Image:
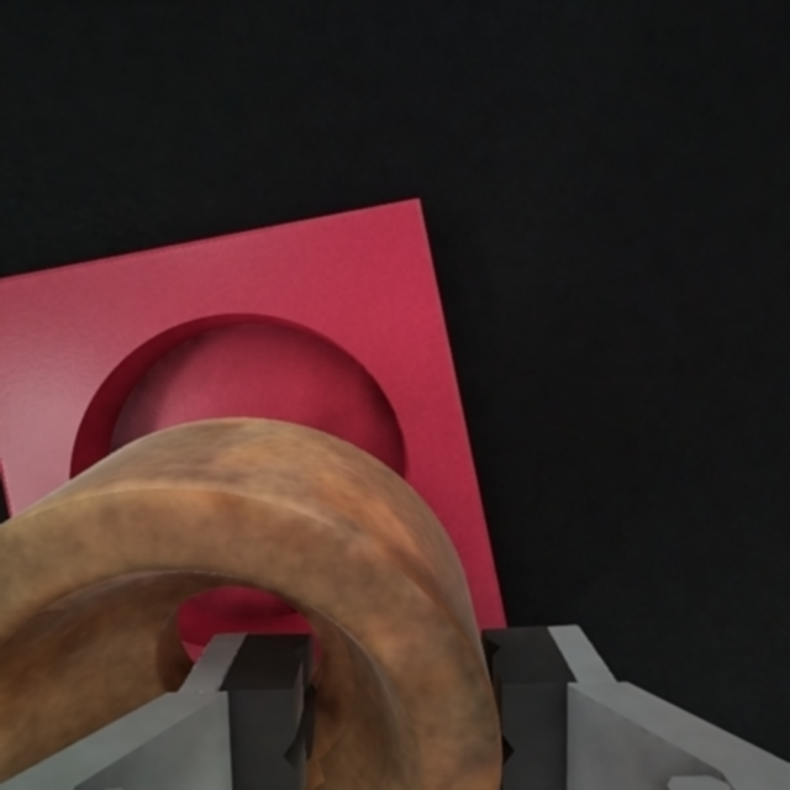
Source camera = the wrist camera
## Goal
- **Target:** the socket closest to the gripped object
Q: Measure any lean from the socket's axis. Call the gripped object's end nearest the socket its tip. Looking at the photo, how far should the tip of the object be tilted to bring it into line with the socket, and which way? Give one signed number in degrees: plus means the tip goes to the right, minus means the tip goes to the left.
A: -2°
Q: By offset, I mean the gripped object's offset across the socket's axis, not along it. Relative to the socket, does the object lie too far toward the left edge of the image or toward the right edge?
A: It lies too far toward the right edge.
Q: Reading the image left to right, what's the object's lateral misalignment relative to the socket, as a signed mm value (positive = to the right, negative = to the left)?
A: +9.3 mm
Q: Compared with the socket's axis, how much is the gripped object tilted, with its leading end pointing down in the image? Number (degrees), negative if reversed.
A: -12
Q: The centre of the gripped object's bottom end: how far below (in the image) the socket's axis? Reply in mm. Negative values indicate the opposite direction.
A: 21.1
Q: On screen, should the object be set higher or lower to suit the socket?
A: higher
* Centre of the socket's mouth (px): (241, 481)
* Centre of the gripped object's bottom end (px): (253, 625)
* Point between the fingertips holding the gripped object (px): (397, 668)
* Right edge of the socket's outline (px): (410, 480)
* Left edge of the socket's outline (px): (69, 482)
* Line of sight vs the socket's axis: 16 deg
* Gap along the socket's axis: 30.9 mm
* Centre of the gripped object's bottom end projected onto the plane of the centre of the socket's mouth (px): (281, 571)
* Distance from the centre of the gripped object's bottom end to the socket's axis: 23.1 mm
